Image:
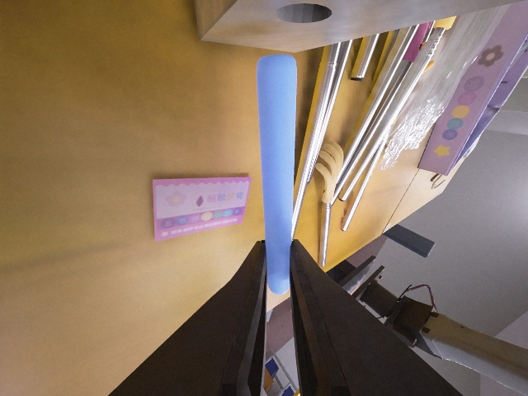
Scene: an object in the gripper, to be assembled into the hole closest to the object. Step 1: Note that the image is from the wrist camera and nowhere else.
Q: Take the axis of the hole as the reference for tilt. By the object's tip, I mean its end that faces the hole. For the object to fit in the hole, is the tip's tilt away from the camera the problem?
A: Yes
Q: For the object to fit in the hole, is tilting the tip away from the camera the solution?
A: No
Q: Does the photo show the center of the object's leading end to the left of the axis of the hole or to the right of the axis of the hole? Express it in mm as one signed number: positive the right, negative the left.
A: -6.3
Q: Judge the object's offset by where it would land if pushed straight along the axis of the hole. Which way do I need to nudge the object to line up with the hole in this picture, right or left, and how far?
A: Right, 6.3 mm
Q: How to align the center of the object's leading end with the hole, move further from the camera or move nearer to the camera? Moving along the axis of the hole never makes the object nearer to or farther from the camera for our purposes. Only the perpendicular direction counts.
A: Nearer
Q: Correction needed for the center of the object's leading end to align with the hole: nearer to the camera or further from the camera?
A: Nearer
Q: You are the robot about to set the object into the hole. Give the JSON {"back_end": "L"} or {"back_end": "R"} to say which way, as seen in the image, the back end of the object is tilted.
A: {"back_end": "R"}
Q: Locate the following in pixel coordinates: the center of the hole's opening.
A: (302, 14)
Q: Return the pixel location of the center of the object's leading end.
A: (276, 58)
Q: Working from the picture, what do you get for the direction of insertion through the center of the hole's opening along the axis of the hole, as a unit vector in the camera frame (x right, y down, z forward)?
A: [0.03, -0.85, -0.53]
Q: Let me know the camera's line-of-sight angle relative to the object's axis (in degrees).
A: 79°
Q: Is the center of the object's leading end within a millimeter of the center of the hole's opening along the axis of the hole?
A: No
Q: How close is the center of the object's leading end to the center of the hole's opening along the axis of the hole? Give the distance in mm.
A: 7.7 mm
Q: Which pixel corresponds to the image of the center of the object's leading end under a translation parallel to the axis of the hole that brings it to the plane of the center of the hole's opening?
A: (277, 23)
